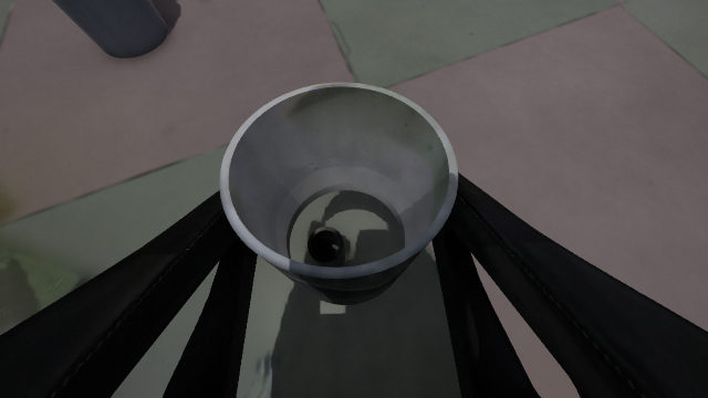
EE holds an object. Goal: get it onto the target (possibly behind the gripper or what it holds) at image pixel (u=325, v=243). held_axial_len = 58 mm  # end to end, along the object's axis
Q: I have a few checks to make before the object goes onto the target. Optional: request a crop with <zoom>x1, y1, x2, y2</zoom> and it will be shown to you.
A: <zoom>260, 150, 450, 340</zoom>
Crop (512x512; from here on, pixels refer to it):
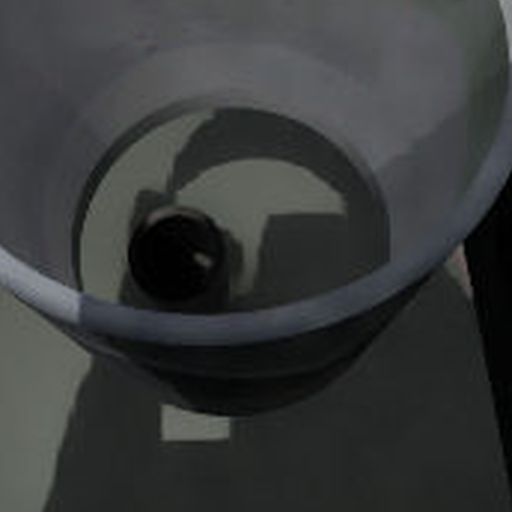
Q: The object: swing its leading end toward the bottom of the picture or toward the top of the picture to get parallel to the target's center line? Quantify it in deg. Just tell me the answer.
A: Up, 6°
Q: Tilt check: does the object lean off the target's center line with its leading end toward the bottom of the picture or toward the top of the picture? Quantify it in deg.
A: Down, 6°
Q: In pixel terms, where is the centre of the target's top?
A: (176, 251)
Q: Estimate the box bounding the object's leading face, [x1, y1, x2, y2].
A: [68, 99, 396, 416]
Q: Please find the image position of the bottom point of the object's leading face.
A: (229, 417)
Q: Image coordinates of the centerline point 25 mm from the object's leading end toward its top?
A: (227, 177)
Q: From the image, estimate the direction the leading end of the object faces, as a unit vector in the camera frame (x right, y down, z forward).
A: [0.00, 0.47, 0.88]
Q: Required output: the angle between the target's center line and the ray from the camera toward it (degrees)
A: 13°
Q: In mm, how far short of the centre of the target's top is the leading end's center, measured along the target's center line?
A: Hard to tell when looking along the axis: probably 4 to 17 mm. A side view would help.
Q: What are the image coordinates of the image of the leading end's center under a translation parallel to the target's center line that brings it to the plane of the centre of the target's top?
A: (234, 255)
